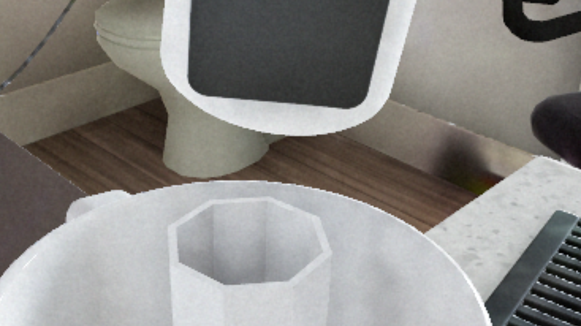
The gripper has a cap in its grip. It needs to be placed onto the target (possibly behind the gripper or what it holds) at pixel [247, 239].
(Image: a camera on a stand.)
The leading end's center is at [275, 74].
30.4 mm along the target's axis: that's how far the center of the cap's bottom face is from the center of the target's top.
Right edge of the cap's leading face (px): [385, 89]
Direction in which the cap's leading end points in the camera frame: [-0.15, 0.77, 0.62]
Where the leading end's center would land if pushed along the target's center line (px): [270, 241]
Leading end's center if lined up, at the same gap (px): [249, 73]

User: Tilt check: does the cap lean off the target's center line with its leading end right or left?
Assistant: Left

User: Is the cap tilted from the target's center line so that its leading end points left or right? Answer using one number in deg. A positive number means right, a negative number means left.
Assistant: -7

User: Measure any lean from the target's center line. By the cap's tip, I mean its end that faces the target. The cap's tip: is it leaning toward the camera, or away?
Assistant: away

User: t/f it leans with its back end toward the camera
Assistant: true
